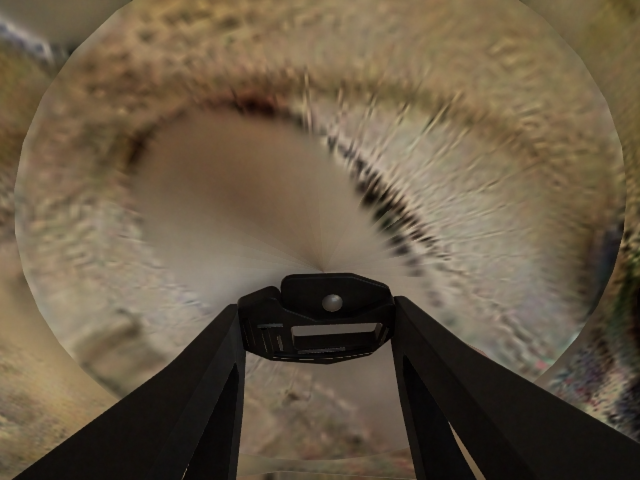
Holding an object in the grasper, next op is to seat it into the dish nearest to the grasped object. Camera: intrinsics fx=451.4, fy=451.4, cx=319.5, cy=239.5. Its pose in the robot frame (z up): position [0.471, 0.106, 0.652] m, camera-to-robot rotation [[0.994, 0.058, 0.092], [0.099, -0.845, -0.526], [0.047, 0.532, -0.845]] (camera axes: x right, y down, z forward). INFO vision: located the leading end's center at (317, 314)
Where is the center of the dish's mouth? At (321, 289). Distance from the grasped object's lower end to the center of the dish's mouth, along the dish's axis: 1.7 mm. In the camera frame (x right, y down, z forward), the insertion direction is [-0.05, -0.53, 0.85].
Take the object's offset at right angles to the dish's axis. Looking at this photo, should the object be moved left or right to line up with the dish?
It should be moved right.
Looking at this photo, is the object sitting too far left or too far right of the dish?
It's sitting too far left.
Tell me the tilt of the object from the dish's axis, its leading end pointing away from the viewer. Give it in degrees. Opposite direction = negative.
0
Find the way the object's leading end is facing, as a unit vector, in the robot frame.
[0.00, 0.00, -1.00]
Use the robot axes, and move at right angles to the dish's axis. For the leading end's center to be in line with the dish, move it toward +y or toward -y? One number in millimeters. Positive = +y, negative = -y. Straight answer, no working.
7
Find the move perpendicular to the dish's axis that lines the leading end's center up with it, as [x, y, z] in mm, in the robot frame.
[0.4, 6.7, 0.0]
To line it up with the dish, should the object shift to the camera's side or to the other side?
the camera's side
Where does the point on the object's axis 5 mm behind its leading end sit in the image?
(318, 327)
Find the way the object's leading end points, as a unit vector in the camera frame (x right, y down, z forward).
[-0.05, -0.54, 0.84]
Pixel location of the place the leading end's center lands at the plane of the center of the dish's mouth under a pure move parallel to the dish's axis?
(317, 309)
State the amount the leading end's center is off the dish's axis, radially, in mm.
7 mm
